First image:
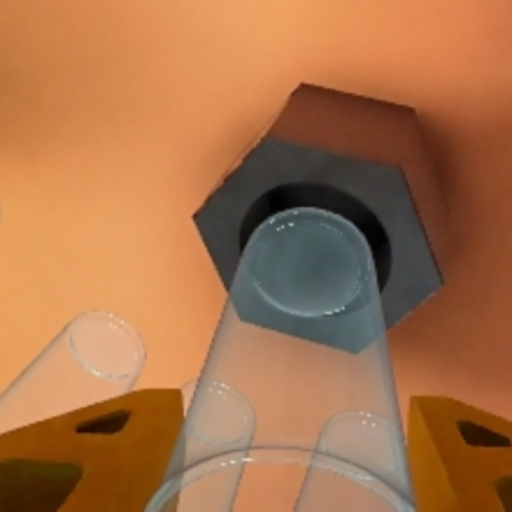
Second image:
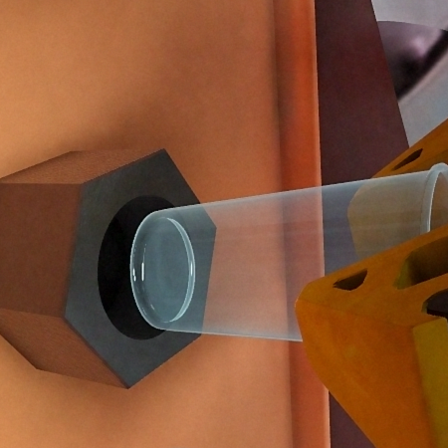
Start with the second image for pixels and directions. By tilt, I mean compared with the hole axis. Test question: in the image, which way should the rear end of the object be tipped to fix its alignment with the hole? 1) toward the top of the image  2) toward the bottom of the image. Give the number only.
2
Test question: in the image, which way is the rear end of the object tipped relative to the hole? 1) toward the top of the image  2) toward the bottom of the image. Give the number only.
1
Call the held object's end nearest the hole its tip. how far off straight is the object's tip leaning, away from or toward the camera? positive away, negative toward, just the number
-8°
